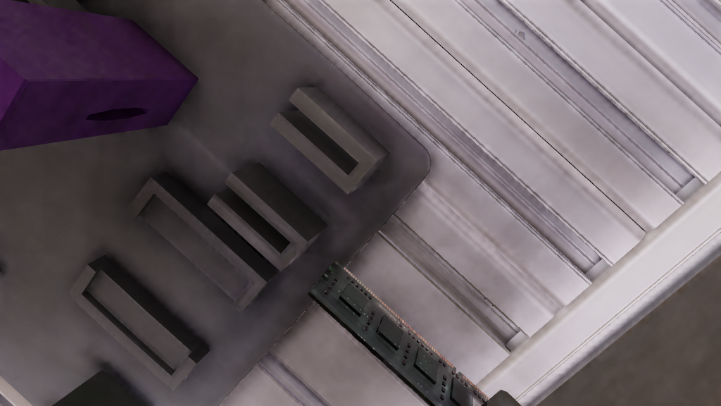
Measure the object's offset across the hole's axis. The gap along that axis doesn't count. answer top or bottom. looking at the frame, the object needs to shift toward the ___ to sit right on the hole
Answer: bottom

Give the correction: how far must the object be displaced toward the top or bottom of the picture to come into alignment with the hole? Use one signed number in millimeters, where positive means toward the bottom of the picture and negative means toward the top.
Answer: +4.5 mm

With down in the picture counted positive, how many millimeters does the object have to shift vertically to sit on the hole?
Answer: 4.5 mm

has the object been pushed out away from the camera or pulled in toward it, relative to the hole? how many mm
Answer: pulled in toward the camera, 3.1 mm

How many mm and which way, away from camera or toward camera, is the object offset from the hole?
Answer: 3.1 mm toward the camera.

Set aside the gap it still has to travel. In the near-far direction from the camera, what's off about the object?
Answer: It's too near the camera.
